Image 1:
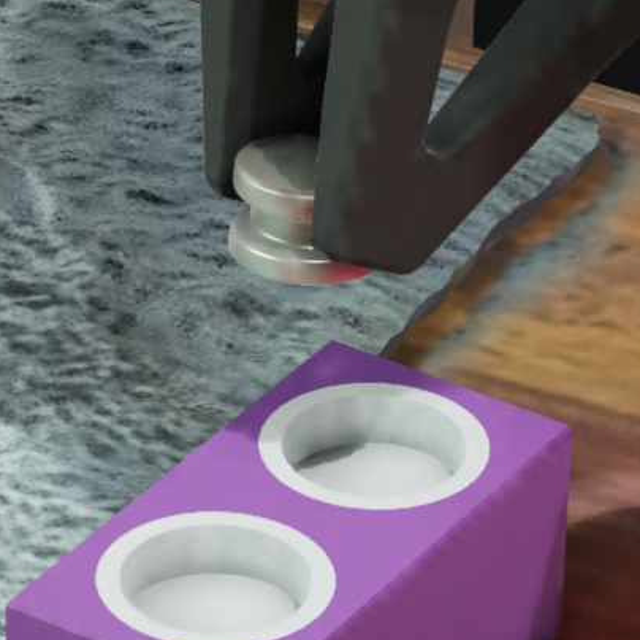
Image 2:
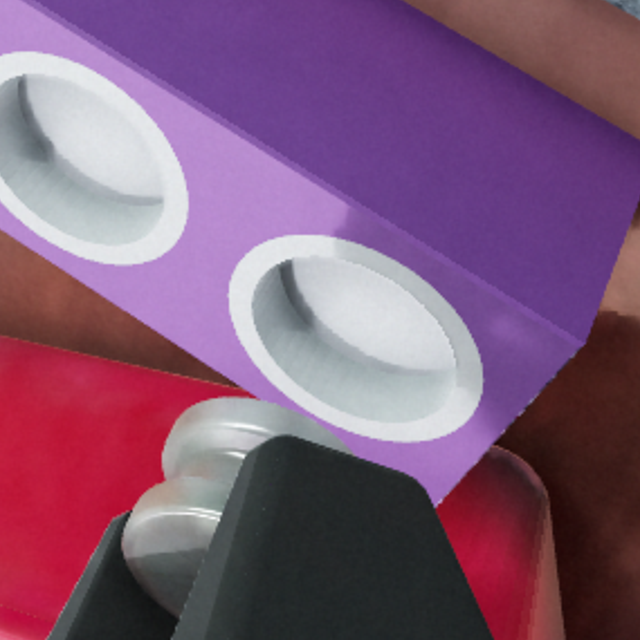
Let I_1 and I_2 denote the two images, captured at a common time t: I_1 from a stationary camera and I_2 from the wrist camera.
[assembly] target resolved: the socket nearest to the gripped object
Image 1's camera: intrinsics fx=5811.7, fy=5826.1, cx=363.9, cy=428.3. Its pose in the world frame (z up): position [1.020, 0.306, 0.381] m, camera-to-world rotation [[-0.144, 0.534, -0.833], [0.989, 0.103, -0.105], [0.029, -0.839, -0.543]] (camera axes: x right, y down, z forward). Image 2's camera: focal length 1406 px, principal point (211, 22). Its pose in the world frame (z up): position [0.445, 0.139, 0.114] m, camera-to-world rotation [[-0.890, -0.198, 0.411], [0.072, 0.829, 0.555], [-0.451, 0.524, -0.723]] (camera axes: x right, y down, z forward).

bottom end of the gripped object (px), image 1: (304, 253)
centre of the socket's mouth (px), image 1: (374, 445)
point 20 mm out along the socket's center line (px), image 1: (379, 291)
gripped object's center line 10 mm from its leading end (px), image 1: (311, 170)
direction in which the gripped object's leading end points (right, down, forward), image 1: [-0.08, 0.89, 0.46]
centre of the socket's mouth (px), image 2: (351, 341)
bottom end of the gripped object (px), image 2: (272, 467)
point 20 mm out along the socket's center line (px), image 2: (261, 504)
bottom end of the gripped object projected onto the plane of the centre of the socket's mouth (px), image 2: (376, 282)
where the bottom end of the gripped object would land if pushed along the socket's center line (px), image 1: (300, 424)
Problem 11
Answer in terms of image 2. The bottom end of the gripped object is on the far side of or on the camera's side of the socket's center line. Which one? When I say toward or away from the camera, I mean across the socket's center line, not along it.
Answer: camera's side
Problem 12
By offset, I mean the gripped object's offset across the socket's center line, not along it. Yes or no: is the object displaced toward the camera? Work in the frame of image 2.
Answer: Yes
